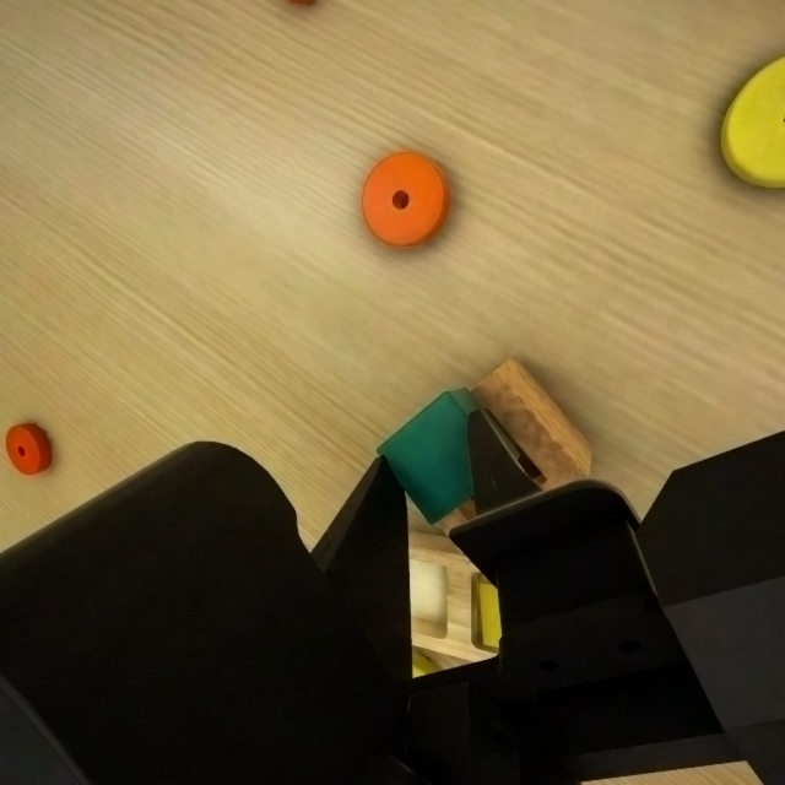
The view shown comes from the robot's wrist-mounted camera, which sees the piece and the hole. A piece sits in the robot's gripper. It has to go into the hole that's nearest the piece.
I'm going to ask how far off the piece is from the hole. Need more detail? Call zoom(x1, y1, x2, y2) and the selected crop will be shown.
zoom(300, 310, 580, 590)
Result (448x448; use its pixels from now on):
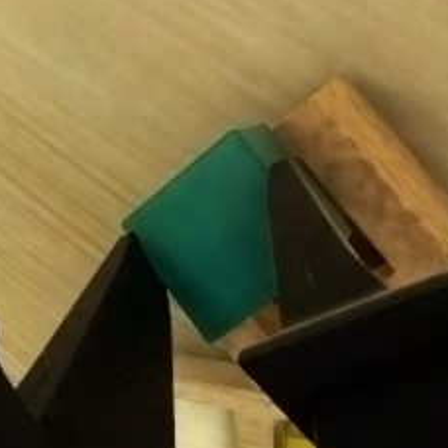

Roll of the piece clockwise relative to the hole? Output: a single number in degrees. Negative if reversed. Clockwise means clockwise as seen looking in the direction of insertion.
0

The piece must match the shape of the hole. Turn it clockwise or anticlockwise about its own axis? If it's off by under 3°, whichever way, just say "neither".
neither

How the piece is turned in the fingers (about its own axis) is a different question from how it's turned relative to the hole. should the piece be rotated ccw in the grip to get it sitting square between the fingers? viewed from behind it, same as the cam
no

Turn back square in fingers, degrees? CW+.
+12°

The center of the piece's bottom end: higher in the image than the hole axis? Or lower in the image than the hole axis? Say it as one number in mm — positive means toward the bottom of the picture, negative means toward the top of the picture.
-9.1

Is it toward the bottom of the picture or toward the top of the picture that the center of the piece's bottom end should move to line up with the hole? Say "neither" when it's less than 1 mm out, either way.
down

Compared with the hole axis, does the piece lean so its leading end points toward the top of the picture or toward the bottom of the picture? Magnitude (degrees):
7° down

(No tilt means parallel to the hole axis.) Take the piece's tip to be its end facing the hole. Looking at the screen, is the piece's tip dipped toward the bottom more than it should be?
Yes

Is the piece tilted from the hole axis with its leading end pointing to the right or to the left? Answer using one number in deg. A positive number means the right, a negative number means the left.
0

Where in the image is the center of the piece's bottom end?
[252, 217]

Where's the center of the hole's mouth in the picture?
[287, 255]

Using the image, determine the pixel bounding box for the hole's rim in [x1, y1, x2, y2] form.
[188, 154, 396, 349]

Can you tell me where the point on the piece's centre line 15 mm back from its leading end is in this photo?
[233, 230]

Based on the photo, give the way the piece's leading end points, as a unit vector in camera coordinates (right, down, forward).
[0.39, -0.08, 0.92]

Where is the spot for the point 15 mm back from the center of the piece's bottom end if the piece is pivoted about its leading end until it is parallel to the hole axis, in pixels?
[233, 238]

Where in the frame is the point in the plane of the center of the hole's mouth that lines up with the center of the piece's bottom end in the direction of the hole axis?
[255, 214]
